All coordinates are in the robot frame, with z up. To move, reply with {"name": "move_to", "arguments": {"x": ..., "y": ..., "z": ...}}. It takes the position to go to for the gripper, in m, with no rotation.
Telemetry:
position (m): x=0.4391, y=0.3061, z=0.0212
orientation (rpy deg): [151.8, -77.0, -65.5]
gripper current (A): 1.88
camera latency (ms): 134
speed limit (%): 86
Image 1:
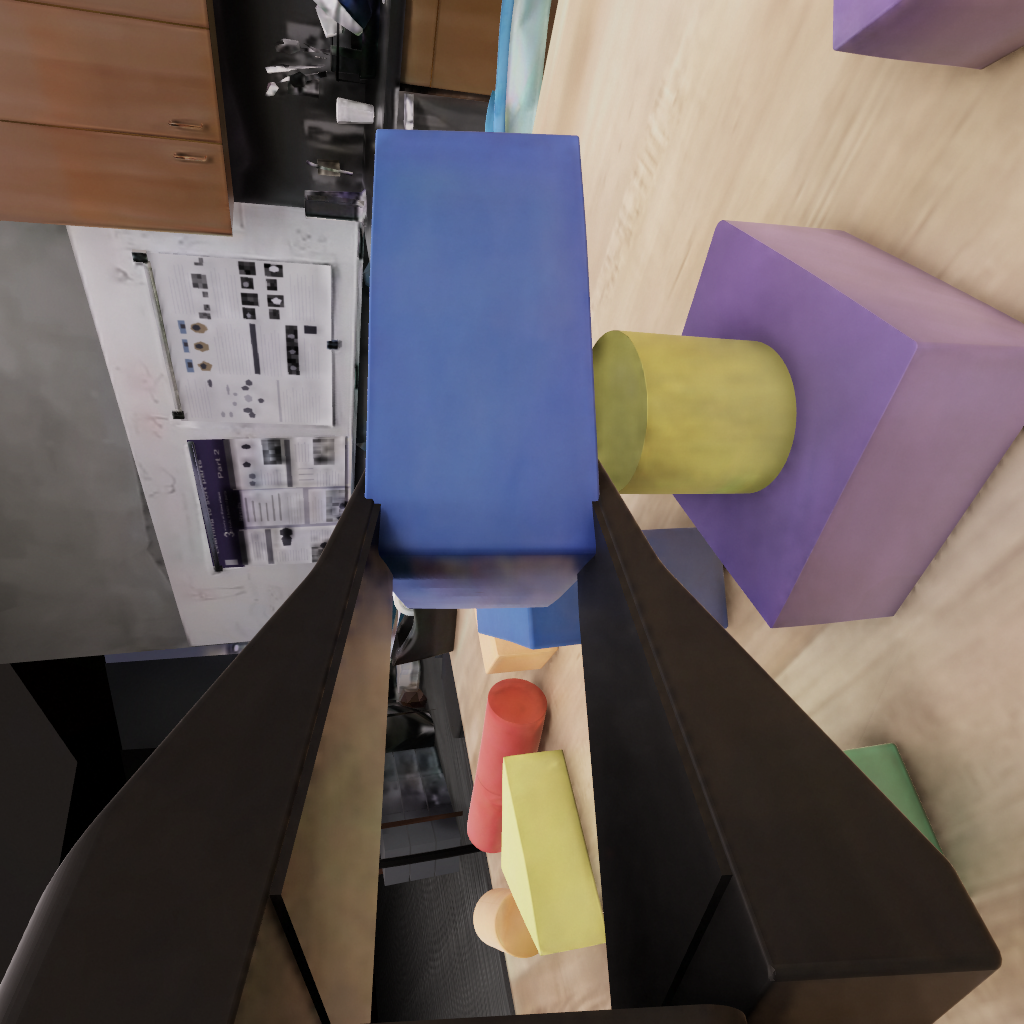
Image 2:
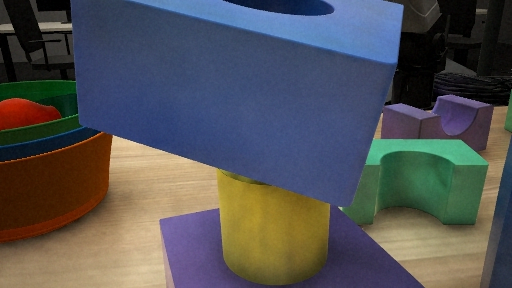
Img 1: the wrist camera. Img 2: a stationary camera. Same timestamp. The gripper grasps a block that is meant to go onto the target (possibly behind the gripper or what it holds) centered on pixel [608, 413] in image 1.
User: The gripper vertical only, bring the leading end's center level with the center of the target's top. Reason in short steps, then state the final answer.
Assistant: Now at x=0.4391, y=0.3061, z=0.0212
Move by x=0.0000, y=0.0000, z=-0.0151
x: 0.4391 + 0.0000 = 0.4391
y: 0.3061 + 0.0000 = 0.3061
z: 0.0212 - 0.0151 = 0.0061
Answer: {"name": "move_to", "arguments": {"x": 0.4391, "y": 0.3061, "z": 0.0061}}

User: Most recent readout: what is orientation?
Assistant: [151.8, -77.0, -65.5]

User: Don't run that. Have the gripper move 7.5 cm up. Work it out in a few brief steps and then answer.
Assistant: Now at x=0.4391, y=0.3061, z=0.0212
Move by x=0.0000, y=0.0000, z=0.0750
x: 0.4391 + 0.0000 = 0.4391
y: 0.3061 + 0.0000 = 0.3061
z: 0.0212 + 0.0750 = 0.0962
Answer: {"name": "move_to", "arguments": {"x": 0.4391, "y": 0.3061, "z": 0.0962}}
